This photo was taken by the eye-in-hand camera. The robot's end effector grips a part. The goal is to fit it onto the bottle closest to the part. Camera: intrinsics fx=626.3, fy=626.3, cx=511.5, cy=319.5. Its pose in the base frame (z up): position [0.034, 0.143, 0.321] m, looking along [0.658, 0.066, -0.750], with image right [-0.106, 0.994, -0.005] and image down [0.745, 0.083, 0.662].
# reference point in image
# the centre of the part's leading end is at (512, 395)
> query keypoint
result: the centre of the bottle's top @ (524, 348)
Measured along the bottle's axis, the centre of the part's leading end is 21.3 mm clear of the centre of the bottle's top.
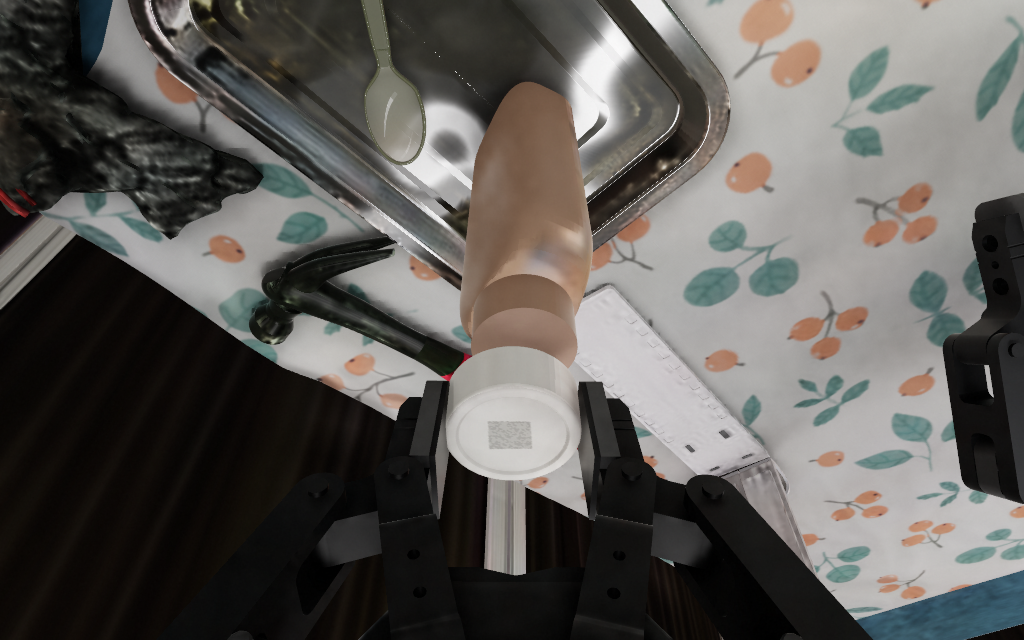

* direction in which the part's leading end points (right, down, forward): [0.00, -0.60, 0.80]
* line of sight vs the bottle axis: 44.1 degrees
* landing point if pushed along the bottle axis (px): (512, 348)

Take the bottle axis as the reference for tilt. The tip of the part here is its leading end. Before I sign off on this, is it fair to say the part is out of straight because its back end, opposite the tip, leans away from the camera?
No

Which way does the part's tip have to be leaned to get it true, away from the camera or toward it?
Toward

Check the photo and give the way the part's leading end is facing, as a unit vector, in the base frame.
[0.08, 0.00, -1.00]

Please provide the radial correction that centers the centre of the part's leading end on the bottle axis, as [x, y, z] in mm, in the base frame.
[-0.5, 3.9, 0.0]

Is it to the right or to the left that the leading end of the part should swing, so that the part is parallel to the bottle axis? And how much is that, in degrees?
right, 0.6 degrees

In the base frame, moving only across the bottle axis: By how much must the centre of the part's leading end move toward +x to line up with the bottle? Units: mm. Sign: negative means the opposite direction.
-0.5
